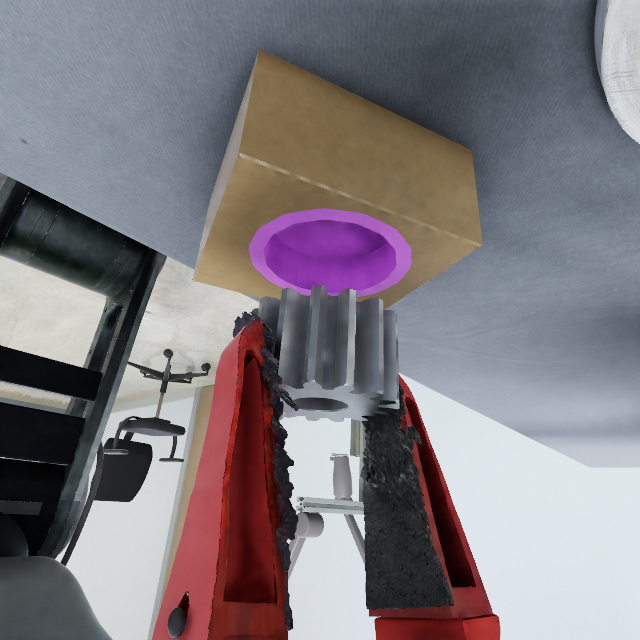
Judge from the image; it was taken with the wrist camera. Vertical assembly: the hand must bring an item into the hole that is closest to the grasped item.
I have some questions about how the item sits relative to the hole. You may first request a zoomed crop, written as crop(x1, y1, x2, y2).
crop(120, 80, 510, 470)
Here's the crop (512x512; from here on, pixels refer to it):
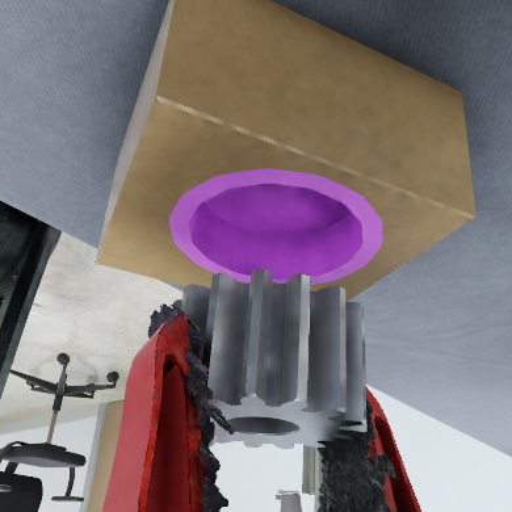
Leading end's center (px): (268, 316)
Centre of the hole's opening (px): (275, 238)
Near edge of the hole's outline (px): (279, 183)
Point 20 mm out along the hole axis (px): (270, 309)
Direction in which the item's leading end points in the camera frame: [0.06, -0.90, 0.43]
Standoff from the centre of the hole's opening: 25 mm
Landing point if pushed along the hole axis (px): (275, 222)
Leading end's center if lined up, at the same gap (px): (269, 328)

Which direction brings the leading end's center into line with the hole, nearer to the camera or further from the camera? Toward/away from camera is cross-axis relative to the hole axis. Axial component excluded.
Further

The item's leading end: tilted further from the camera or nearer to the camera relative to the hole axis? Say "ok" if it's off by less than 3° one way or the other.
ok
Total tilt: 1.3°
